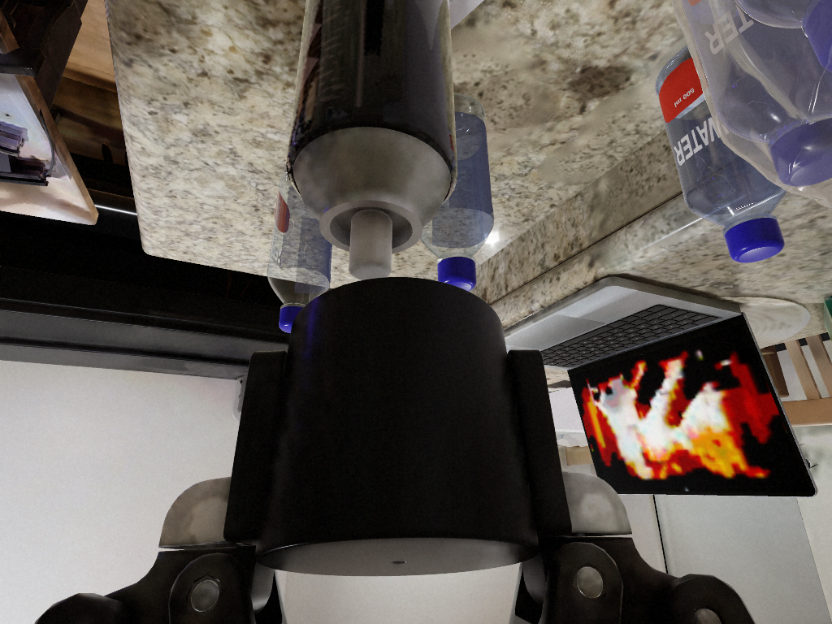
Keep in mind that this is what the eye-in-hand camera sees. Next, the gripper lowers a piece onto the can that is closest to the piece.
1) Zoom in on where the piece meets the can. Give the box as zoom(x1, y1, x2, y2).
zoom(220, 130, 610, 520)
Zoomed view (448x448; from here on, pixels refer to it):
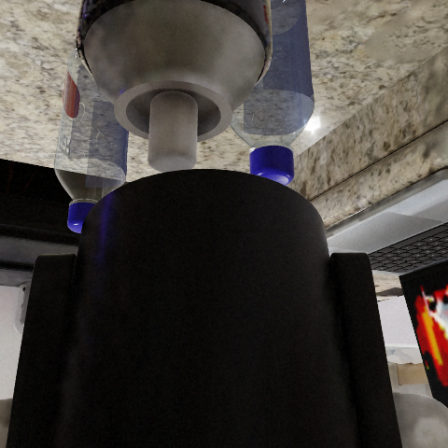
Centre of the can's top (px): (172,165)
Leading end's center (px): (204,245)
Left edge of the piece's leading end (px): (82,243)
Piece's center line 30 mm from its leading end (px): (205,386)
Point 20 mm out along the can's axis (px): (169,243)
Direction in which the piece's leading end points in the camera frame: [-0.03, -0.81, 0.59]
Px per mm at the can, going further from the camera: 1.8
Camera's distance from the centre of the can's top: 12.6 cm

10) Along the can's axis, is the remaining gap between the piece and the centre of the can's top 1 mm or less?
No
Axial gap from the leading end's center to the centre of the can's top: 22.7 mm
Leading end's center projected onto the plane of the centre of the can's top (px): (205,151)

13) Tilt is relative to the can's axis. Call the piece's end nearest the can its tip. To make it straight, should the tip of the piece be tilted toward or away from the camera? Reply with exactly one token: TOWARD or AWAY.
TOWARD

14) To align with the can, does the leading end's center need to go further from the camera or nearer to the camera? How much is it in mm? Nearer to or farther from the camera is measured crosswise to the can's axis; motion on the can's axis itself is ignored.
Further, 7.8 mm
